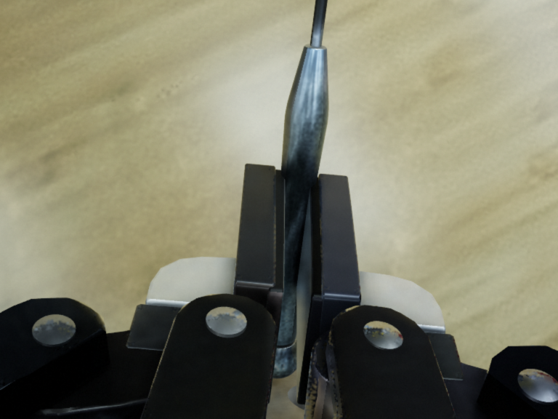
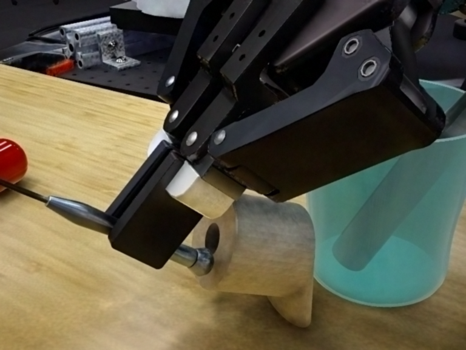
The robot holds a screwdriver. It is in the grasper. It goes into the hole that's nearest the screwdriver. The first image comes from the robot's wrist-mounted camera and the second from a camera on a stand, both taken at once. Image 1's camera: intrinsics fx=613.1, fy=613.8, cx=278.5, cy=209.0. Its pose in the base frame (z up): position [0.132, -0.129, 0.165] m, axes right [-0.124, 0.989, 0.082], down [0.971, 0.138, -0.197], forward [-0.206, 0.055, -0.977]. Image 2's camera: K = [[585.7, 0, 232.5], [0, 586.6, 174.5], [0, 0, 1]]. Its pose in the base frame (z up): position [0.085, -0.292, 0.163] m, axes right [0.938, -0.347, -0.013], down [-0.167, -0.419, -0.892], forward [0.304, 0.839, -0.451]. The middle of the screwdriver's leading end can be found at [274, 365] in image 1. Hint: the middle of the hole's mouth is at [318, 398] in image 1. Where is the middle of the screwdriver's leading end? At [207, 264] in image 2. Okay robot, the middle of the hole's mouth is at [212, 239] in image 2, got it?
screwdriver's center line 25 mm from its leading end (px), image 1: [287, 262]
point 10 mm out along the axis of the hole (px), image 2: [188, 235]
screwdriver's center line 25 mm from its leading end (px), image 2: [153, 242]
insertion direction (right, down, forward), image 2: [0.88, 0.17, 0.45]
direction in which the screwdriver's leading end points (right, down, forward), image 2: [0.74, 0.39, 0.55]
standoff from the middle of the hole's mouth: 3.1 mm
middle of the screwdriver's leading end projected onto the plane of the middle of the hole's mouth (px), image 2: [214, 265]
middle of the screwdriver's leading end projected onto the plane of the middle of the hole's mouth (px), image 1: [272, 379]
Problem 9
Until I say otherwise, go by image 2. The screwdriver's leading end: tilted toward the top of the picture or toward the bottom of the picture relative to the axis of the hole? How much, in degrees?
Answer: down, 13°
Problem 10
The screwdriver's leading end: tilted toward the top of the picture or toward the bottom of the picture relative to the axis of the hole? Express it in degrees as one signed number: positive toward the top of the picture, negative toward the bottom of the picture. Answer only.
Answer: -13
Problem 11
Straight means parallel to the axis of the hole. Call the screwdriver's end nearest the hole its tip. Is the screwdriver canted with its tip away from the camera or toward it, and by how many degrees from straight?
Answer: Tip away from the camera, 10°
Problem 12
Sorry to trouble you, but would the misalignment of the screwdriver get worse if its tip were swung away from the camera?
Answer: Yes
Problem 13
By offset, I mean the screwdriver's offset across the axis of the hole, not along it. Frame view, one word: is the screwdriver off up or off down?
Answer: down
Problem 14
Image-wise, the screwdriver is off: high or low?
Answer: Low
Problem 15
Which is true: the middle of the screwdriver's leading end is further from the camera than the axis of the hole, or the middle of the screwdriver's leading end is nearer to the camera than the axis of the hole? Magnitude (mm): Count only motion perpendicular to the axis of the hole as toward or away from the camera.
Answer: nearer, 5.3 mm
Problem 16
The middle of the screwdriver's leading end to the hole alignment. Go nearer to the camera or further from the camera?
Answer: further
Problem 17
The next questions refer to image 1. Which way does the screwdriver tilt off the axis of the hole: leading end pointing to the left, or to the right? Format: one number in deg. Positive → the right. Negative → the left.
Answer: +1
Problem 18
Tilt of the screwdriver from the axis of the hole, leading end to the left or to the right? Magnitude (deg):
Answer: right, 1°
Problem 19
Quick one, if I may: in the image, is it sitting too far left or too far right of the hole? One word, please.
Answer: left
